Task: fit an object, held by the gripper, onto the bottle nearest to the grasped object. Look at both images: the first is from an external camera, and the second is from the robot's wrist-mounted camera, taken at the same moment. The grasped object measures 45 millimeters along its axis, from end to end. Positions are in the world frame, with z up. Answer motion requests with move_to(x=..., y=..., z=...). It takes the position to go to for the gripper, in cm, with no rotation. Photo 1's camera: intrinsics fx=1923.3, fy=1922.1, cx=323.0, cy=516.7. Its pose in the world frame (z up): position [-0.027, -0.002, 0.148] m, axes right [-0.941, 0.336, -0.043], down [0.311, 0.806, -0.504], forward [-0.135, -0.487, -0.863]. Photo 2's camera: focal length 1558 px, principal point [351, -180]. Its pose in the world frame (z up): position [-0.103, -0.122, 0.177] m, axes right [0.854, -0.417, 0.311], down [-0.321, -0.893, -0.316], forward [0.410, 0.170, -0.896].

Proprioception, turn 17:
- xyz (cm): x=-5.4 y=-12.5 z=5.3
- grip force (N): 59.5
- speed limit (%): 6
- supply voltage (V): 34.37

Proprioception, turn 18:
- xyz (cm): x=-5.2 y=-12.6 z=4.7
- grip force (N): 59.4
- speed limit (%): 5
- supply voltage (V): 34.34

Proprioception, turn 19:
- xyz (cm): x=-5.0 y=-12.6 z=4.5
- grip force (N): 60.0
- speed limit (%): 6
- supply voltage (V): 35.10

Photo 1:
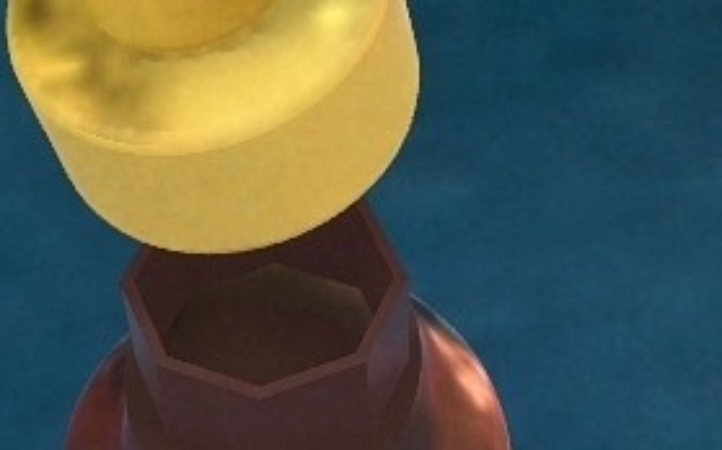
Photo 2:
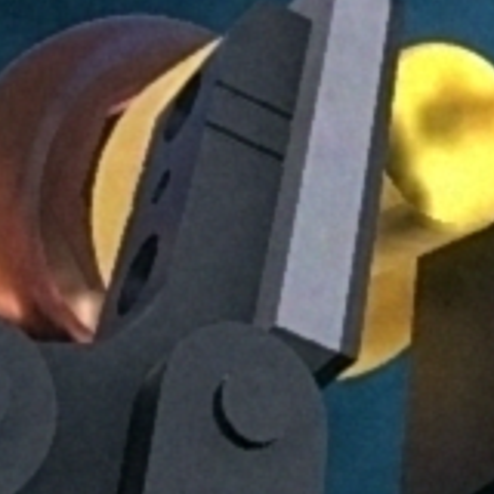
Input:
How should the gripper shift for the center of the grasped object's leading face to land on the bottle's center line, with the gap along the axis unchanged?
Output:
move_to(x=-4.9, y=-12.0, z=4.5)

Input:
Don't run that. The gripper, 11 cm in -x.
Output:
move_to(x=-16.0, y=-12.6, z=4.5)

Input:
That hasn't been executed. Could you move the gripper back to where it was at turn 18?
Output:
move_to(x=-5.2, y=-12.6, z=4.7)
